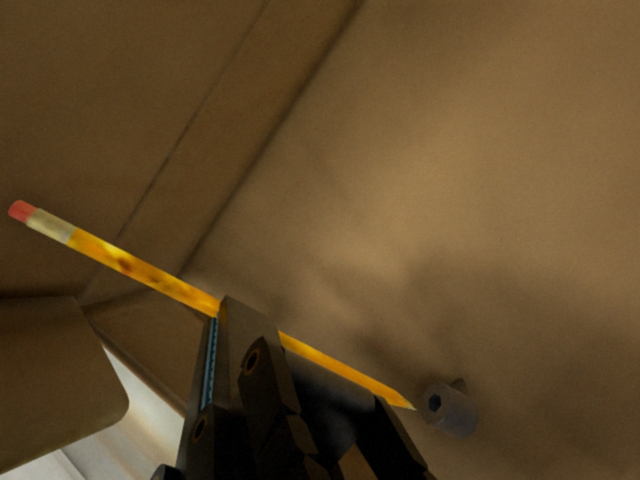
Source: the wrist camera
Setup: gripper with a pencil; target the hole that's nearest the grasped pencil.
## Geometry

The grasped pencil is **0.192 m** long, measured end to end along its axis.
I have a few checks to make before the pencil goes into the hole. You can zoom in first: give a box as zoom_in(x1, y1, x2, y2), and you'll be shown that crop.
zoom_in(360, 360, 460, 460)
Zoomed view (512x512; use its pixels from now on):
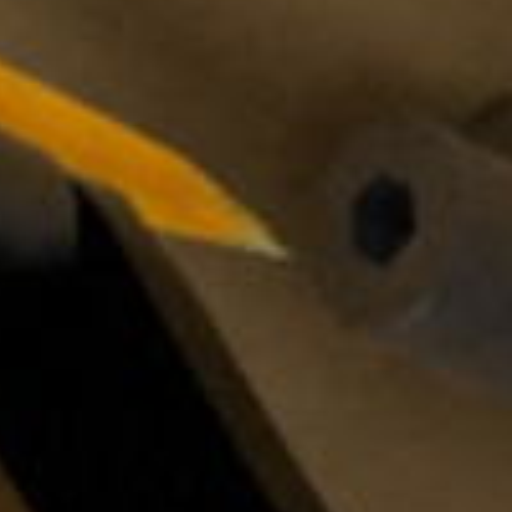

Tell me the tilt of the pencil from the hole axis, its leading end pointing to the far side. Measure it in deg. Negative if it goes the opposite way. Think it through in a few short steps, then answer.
If it were straight, the pencil would be seen about 52° from end-on
It's seen about 45° from end-on
Its back end leans 52 - 45 = 7° to the near side, so its leading end points to the far side
Answer: 7
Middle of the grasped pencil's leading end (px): (292, 255)
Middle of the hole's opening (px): (382, 218)
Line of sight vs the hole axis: 50°
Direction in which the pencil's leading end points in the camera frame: [0.78, 0.51, 0.37]
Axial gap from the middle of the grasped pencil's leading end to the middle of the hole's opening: 9.8 mm
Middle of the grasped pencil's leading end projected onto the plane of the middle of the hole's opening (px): (366, 291)
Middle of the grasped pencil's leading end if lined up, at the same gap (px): (310, 181)
